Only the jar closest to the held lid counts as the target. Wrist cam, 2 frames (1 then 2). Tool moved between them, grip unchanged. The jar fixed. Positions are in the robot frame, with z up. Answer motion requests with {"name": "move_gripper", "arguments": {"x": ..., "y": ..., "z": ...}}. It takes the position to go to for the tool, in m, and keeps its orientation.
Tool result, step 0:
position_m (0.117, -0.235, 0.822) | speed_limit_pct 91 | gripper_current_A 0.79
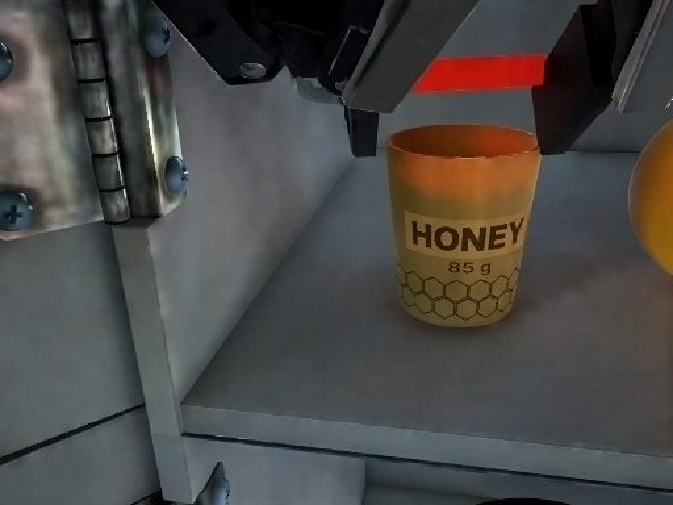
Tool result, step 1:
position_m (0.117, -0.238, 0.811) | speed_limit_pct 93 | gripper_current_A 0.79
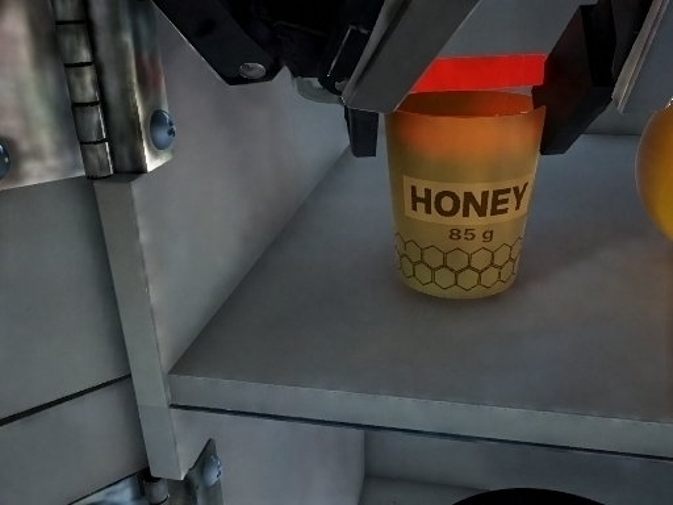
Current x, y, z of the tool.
(0.117, -0.238, 0.811)
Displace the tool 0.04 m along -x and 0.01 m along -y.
{"name": "move_gripper", "arguments": {"x": 0.077, "y": -0.248, "z": 0.811}}
